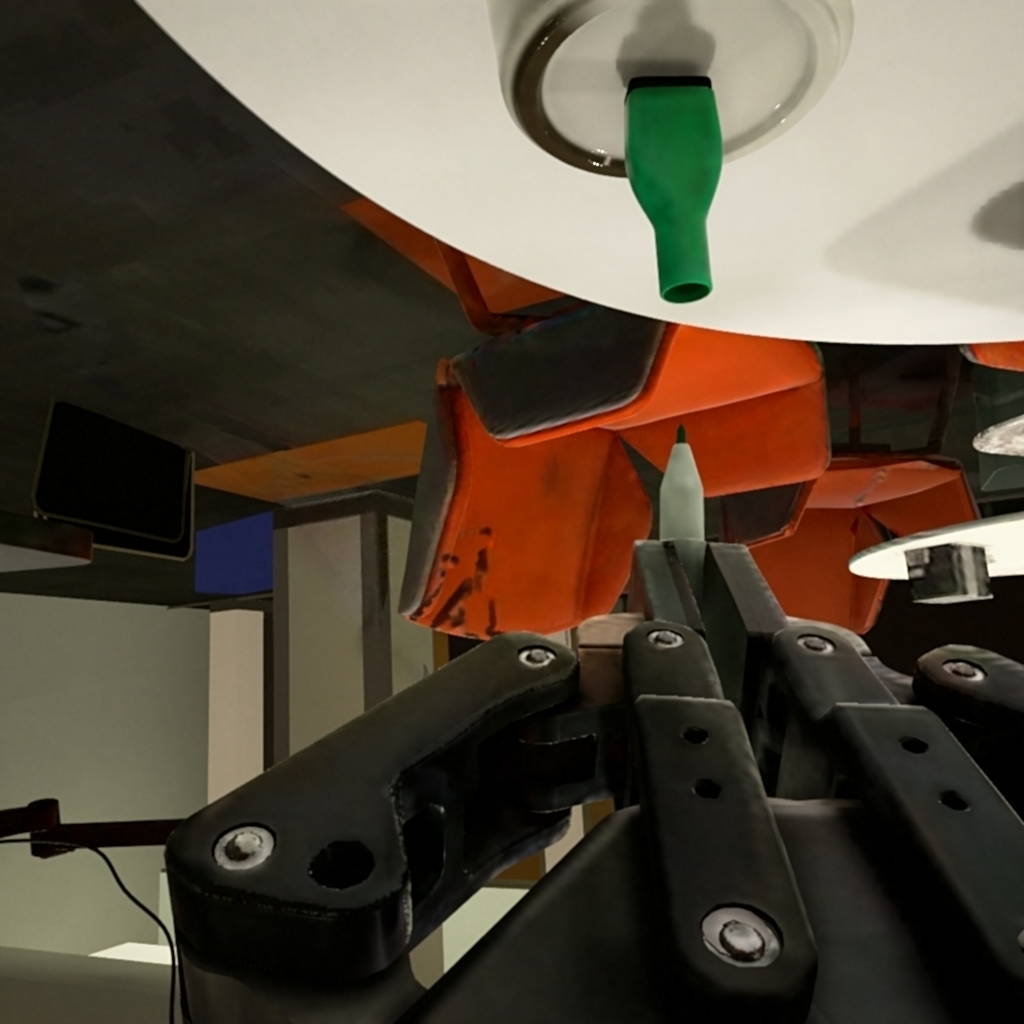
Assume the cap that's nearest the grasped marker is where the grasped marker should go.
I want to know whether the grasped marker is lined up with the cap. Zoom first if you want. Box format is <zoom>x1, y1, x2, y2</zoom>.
<zoom>520, 240, 850, 570</zoom>
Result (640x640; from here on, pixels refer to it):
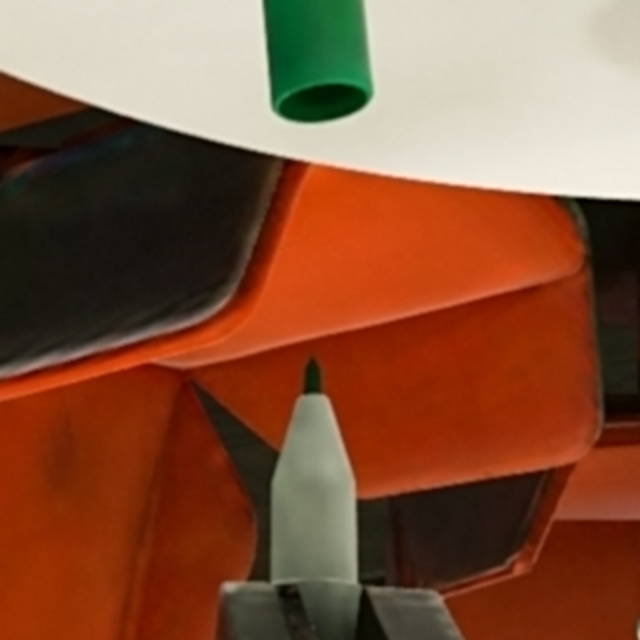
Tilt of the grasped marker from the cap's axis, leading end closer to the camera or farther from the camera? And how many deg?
1° farther
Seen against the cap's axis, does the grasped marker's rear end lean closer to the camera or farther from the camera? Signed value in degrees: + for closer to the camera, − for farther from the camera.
+1
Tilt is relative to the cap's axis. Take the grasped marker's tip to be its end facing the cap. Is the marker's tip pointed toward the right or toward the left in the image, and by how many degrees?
Toward the right, 4°
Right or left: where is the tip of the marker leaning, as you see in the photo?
right
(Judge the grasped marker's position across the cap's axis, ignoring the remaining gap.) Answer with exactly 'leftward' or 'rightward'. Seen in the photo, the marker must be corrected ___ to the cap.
rightward
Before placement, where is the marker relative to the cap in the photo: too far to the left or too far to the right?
It's too far to the left.
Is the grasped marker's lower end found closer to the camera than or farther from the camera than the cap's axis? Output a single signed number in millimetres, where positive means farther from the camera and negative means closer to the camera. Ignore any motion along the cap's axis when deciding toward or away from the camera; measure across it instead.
+0.2
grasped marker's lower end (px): (312, 351)
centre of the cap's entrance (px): (322, 103)
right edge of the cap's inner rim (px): (367, 97)
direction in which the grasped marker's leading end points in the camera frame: [0.03, -0.98, 0.21]
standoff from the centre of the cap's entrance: 27.0 mm
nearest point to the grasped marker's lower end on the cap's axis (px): (345, 347)
